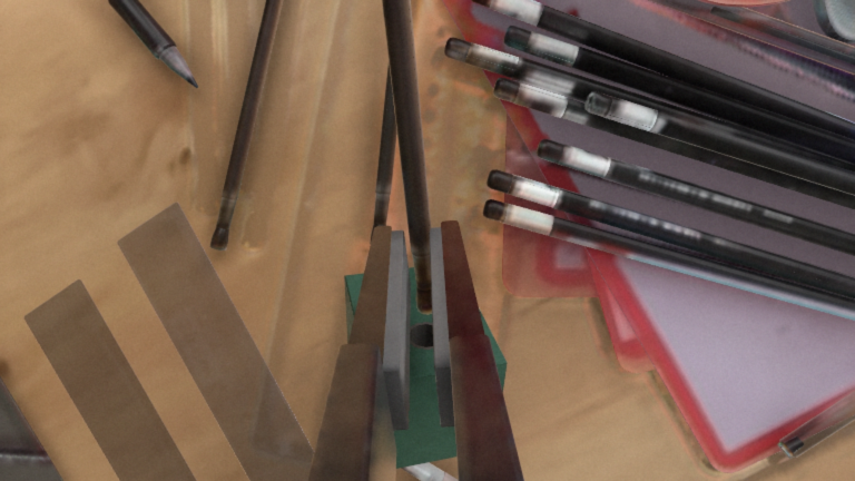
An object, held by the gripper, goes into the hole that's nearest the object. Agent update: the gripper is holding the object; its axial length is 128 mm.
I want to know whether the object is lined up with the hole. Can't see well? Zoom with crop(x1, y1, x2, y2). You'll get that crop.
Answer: crop(350, 180, 530, 360)
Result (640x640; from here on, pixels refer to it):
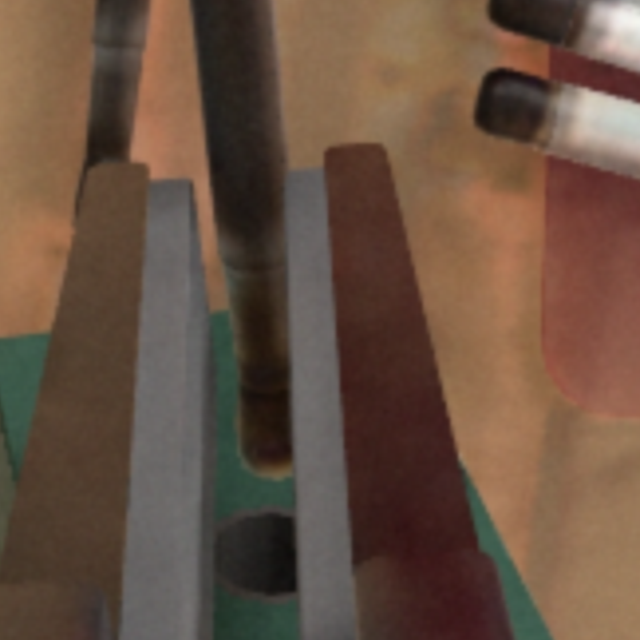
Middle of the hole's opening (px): (272, 553)
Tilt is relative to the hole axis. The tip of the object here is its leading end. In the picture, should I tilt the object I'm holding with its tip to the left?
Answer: Yes
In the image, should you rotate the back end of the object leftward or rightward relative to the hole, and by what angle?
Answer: Rightward, 6°
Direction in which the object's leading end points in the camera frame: [0.08, 0.83, 0.55]
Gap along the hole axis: 9 mm
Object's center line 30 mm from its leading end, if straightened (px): (292, 109)
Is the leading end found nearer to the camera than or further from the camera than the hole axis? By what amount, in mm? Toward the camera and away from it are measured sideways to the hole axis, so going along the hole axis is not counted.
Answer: Further, 2 mm
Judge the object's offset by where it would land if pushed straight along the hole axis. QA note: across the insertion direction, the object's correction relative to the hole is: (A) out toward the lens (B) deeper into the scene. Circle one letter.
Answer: A
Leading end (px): (278, 453)
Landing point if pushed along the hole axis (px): (274, 540)
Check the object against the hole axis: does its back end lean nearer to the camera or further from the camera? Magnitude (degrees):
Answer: Nearer, 2°
